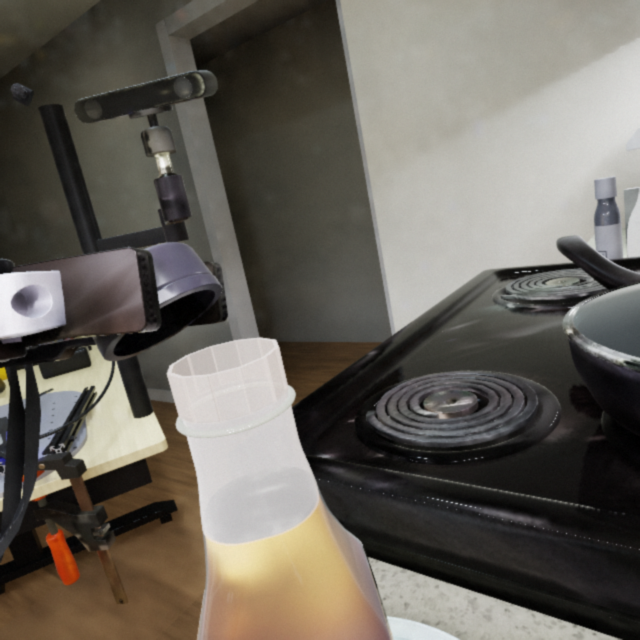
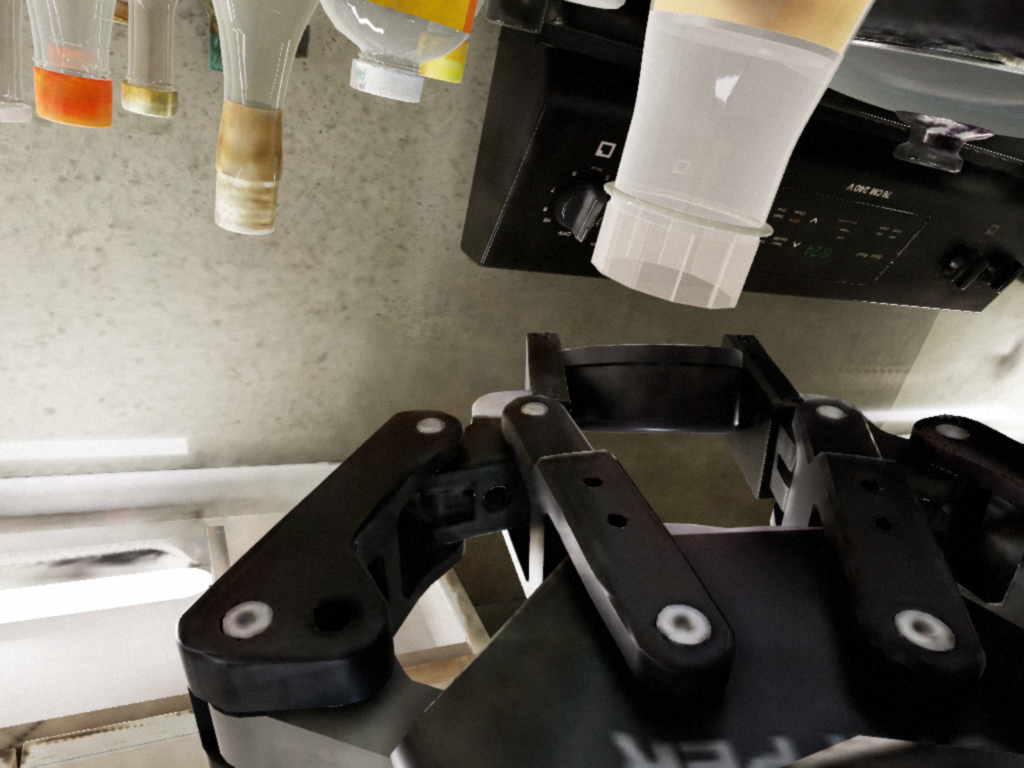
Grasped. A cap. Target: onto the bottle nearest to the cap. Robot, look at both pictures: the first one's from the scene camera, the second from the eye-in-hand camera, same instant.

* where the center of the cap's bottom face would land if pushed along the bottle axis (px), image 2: (665, 296)
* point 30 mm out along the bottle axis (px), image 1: (200, 262)
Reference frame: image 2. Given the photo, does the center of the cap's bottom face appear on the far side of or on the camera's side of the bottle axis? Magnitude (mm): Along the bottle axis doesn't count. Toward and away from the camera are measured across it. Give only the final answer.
camera's side, 14.6 mm
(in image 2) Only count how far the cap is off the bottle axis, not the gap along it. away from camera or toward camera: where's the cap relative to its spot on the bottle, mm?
toward camera, 14.6 mm
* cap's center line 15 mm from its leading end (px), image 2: (646, 419)
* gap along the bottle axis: 13.6 mm
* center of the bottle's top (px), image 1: (223, 356)
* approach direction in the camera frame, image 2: [0.23, -0.89, -0.40]
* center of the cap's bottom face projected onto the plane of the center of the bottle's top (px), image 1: (178, 364)
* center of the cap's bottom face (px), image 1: (166, 323)
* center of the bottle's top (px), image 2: (664, 280)
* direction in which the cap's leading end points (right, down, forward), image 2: [0.01, -1.00, 0.04]
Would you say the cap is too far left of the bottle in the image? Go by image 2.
No
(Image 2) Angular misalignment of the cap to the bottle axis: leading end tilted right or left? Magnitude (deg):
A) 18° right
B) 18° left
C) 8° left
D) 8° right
B
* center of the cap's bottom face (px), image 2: (646, 352)
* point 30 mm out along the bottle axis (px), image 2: (627, 392)
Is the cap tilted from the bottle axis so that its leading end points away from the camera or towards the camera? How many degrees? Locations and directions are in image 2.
away, 24°
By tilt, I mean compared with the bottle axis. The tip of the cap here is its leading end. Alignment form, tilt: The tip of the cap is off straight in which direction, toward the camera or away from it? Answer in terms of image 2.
The tip is off straight by 24° away from the camera.
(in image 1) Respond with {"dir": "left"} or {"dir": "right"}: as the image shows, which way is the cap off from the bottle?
{"dir": "left"}
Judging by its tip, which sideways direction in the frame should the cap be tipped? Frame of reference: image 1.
Left
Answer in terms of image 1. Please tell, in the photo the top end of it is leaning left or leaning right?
left
